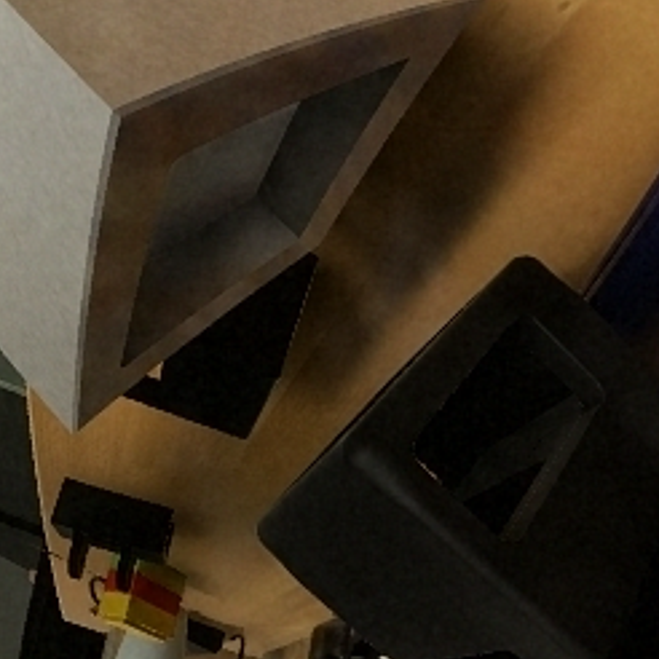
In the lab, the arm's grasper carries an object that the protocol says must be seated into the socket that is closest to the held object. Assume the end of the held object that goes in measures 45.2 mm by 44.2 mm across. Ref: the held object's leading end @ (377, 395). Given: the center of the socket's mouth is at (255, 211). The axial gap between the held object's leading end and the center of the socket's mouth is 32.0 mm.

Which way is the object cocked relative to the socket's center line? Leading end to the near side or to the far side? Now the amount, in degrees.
1 degree to the near side

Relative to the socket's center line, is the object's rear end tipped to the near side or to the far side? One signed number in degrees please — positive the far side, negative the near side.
1

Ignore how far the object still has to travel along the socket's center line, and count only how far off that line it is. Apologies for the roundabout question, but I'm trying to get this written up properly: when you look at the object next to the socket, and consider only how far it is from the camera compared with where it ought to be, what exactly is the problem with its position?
It's too far from the camera

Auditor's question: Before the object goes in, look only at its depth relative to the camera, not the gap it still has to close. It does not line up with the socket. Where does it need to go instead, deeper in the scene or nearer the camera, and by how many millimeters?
Nearer the camera, 2.9 mm

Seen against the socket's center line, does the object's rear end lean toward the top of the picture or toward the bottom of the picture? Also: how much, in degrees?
0 degrees
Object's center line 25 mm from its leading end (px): (497, 509)
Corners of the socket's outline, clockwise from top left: (171, 160), (411, 56), (299, 239), (119, 371)
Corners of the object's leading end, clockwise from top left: (396, 372), (526, 244), (342, 439), (247, 532)
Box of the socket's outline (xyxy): [119, 56, 411, 371]
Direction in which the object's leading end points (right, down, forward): [-0.71, -0.69, -0.11]
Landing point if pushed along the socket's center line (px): (227, 247)
